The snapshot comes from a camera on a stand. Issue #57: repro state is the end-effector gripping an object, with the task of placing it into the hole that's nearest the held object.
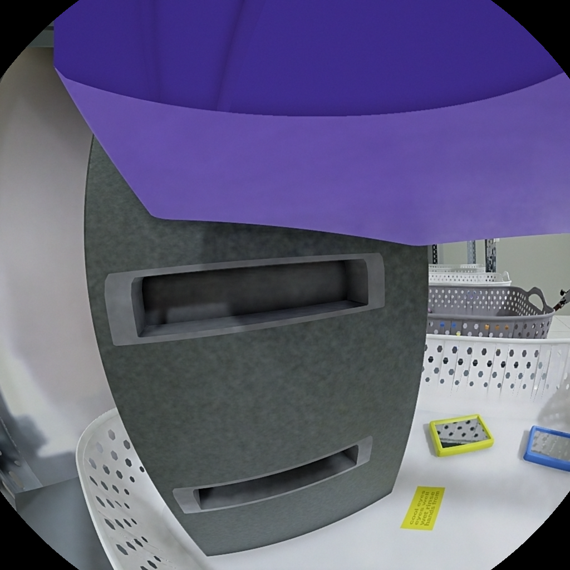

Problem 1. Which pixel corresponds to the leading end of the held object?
(315, 202)
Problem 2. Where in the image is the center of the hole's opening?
(264, 294)
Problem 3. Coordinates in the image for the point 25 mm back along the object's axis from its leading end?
(389, 161)
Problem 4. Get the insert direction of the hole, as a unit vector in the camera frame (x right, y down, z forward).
[-0.34, -0.09, 0.93]
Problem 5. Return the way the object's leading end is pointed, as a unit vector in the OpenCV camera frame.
[-0.34, -0.03, 0.94]
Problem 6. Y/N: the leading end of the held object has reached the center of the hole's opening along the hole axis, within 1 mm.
no
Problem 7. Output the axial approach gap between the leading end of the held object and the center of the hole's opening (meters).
0.0146 m
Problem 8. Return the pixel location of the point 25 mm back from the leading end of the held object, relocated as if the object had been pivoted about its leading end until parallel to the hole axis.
(390, 169)
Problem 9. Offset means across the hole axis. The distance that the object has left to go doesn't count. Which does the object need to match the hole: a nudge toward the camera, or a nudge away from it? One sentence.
It needs a nudge toward the camera.
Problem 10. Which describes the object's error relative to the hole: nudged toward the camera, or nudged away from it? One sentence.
It's nudged away from the camera.
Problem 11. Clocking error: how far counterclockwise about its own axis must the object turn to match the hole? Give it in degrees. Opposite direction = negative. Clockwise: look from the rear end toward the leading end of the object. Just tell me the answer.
6.7
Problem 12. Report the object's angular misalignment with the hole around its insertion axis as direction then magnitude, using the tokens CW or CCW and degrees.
CW 6.7
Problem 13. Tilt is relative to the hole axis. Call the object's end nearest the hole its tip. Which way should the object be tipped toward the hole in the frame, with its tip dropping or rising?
rising
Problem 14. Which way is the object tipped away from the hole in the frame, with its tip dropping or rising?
dropping
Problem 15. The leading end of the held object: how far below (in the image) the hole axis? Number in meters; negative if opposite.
-0.0219
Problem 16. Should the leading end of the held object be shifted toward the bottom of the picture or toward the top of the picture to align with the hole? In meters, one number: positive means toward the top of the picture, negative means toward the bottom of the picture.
-0.0219
